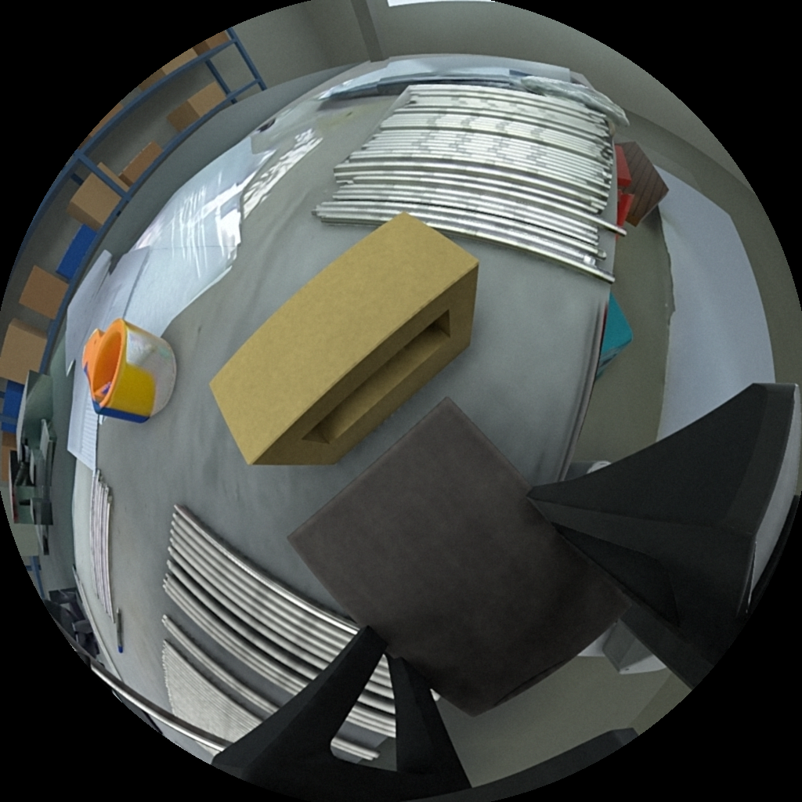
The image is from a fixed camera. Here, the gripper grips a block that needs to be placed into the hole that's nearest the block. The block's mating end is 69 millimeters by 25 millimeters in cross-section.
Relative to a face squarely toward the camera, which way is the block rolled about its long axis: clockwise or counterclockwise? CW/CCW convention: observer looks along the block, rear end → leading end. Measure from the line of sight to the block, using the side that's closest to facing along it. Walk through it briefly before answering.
Across its leading end, its midline runs from (303, 530) to (448, 403)
Square to the camera, that would run from (293, 534) to (446, 410)
So it's rolled about 14° counterclockwise
Answer: counterclockwise
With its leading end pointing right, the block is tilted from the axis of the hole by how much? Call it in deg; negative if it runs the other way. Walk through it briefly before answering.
Leading end at (370, 473)
50 mm back along its center line: (469, 582)
If it were straight, that would be at (466, 583)
The difference has a component of 2.6 px right
At about 2.99 px/mm, that's 2.6 / 2.99 = 0.9 mm
Its rear end leans asin(0.9 / 50) = 1° that way, so its leading end points left
Answer: -1
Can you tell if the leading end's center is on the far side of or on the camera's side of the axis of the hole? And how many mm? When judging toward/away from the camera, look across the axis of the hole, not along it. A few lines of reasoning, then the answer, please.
Leading end at (370, 473), hole at (382, 383)
Gap along the axis ≈ 24.8 mm
Pushed straight in, it lands at (328, 418)
Its miss has a component of 7.1 px towards the camera
Scale that way ≈ 1.0 px/mm
Offset = 7.1 / 1.0 = 7.1 mm
Answer: 7.1 mm to the camera's side
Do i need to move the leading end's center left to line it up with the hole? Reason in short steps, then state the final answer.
Leading end at (370, 473), hole at (382, 383)
Gap along the axis ≈ 24.8 mm
Pushed straight in, it lands at (328, 418)
Its miss has a component of 64.6 px left
Scale that way ≈ 2.71 px/mm
Offset = 64.6 / 2.71 = 23.8 mm
Answer: no
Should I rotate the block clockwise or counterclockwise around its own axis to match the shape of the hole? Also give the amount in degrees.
0°
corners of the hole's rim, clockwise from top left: (300, 439), (449, 308), (450, 338), (330, 444)
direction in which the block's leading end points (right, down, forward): [-0.65, -0.71, 0.28]
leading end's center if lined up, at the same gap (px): (425, 431)
